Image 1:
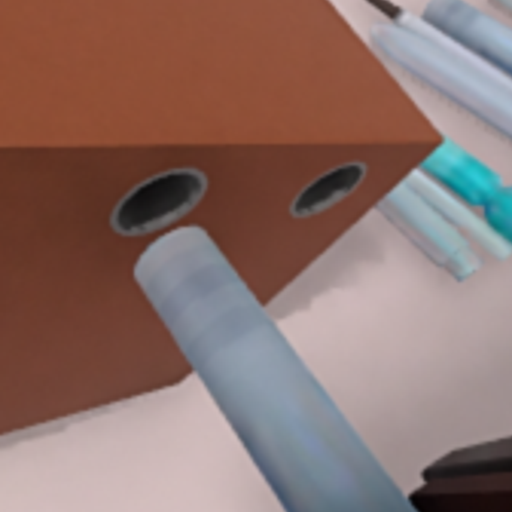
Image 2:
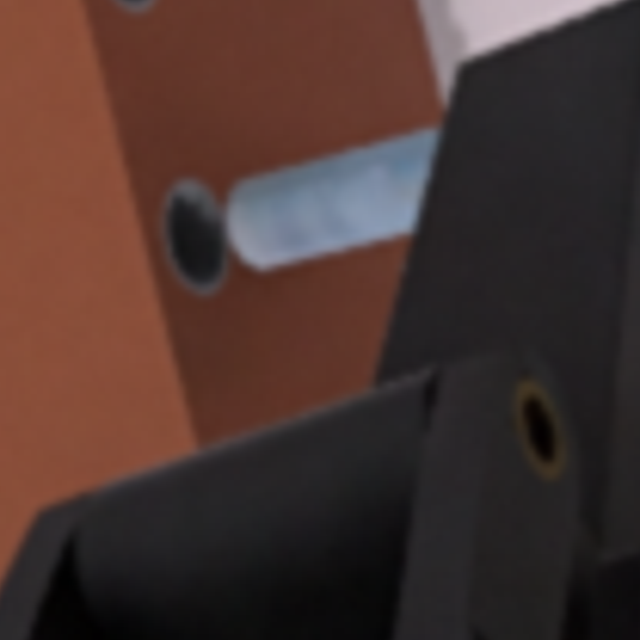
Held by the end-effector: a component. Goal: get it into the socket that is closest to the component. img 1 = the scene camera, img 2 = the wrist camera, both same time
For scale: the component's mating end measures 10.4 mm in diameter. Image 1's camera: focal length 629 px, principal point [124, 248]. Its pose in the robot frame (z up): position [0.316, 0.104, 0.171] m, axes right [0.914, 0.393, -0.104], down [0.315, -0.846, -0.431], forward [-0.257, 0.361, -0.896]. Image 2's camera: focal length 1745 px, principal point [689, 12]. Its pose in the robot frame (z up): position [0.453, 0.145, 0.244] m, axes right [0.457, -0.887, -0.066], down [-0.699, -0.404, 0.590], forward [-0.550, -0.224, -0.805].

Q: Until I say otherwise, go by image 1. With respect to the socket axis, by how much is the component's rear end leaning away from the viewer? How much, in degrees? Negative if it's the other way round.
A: -4

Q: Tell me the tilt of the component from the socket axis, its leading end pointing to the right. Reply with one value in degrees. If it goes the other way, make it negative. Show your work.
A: Leading end at [170, 255]
30 mm back along its center line: [320, 470]
If it were straight, that would be at [291, 488]
The difference has a component of 33.8 px to the right
At about 9.67 px/mm, that's 33.8 / 9.67 = 3.5 mm
Its rear end leans asin(3.5 / 30) = 7° that way, so its leading end points to the left
Answer: -7

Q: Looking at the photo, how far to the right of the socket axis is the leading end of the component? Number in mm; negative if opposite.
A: -1.8

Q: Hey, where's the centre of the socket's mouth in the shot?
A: [159, 203]

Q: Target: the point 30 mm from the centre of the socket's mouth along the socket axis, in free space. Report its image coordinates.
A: [276, 422]

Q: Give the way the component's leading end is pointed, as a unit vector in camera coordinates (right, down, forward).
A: [-0.48, -0.72, 0.50]

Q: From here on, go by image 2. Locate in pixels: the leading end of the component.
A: [256, 223]

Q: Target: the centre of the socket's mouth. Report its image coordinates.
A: [197, 236]

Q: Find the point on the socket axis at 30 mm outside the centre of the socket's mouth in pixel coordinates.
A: [430, 182]

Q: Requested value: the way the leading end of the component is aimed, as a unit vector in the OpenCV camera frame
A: [-0.89, 0.25, 0.37]

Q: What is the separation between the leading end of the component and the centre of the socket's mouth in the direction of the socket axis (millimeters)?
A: 6.4

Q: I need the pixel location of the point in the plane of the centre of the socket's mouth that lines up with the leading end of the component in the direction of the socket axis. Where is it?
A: [208, 234]

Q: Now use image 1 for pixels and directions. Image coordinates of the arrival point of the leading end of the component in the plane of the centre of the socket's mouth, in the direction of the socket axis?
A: [149, 215]
